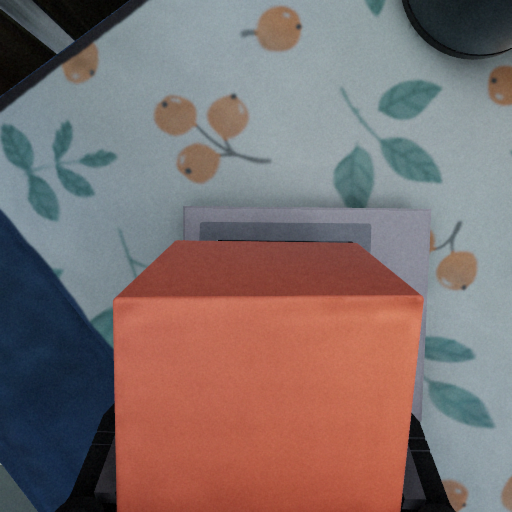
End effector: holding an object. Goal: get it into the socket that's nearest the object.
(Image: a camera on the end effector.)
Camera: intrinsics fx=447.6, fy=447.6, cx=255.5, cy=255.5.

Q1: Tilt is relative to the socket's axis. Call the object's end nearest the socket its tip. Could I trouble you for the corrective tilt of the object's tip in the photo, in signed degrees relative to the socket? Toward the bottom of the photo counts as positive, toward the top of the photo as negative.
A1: +7°
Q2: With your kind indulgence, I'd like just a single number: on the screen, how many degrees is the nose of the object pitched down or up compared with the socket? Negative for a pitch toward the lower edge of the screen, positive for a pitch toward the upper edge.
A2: +7°
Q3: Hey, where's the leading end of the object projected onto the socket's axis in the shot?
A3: [288, 350]
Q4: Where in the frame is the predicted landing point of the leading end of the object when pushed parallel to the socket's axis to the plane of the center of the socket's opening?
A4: [260, 305]
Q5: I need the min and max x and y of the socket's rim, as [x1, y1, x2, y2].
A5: [210, 239, 353, 389]
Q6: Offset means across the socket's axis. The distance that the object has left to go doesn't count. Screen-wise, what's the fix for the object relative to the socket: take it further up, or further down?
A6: Take it further down on the screen.
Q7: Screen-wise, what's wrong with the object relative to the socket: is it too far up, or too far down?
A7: It's too far up on the screen.
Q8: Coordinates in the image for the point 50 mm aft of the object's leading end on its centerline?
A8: [261, 411]
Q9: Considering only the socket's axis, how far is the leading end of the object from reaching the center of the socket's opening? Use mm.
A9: Unclear from nearly end-on: probably 42 to 66 mm. A side view would settle it.
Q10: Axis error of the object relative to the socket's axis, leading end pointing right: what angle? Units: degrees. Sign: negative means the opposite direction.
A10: 0
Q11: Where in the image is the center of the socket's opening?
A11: [280, 315]
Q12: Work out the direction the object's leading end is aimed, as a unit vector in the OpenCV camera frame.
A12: [0.01, -0.21, 0.98]
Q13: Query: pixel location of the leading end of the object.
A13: [261, 337]
